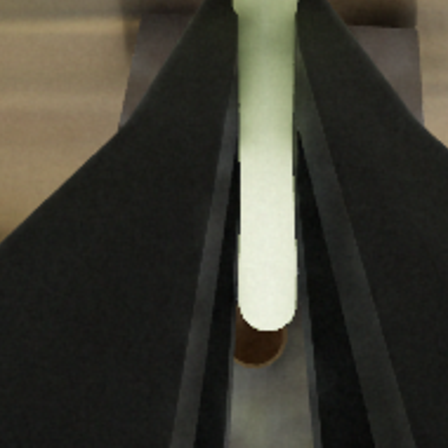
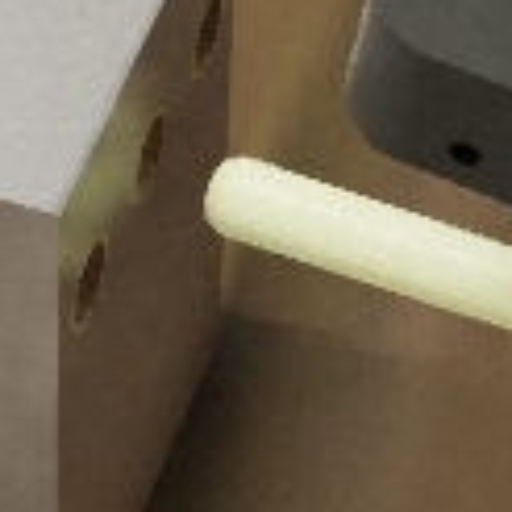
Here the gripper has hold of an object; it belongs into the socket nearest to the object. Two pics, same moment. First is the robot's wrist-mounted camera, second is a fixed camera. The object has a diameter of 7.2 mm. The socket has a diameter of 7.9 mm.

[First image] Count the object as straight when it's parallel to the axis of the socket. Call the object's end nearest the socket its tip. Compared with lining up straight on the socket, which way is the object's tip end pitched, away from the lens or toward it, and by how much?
Toward the lens, 4°
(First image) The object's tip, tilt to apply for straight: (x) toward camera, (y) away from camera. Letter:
y
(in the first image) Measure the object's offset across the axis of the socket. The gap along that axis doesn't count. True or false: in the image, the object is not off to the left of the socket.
True
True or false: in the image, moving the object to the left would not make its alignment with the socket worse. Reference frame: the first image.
True
